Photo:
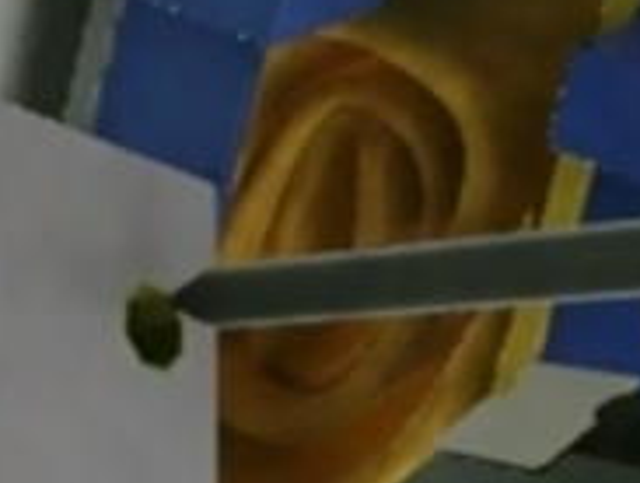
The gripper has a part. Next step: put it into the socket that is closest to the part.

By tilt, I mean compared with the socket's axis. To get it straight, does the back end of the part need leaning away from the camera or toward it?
Away from the camera

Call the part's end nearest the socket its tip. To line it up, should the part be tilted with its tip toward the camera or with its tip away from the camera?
Tilt it 16° with its tip toward the camera.

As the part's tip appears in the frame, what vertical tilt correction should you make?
Tip tilted down

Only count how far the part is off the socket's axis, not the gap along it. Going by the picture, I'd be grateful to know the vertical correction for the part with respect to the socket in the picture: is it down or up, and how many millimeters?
Down, 2.1 mm
